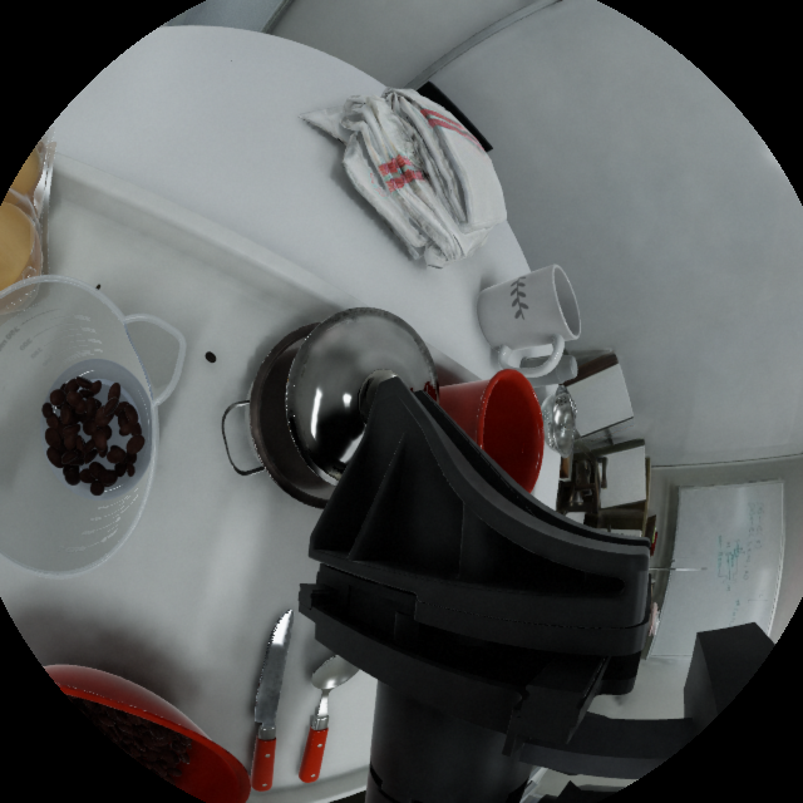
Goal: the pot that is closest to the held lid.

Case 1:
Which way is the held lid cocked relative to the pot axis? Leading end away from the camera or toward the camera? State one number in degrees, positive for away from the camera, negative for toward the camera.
1
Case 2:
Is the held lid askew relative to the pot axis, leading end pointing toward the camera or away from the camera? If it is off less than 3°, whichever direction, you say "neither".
neither
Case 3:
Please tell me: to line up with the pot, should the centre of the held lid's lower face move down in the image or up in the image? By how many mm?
Down, 5.0 mm
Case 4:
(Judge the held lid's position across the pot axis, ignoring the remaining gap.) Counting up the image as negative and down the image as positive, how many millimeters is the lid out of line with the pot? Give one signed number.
-5.0 mm
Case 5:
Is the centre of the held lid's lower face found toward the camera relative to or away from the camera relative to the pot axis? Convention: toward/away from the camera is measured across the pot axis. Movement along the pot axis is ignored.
Away
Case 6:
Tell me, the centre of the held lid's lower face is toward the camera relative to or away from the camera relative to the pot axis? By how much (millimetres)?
Away, 9.8 mm
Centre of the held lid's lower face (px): [374, 400]
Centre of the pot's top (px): [344, 414]
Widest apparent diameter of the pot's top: 189 px
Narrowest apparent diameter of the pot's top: 164 px
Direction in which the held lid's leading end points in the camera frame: [-0.65, -0.03, 0.76]
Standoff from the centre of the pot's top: 14.9 mm
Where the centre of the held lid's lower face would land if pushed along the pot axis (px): [358, 402]
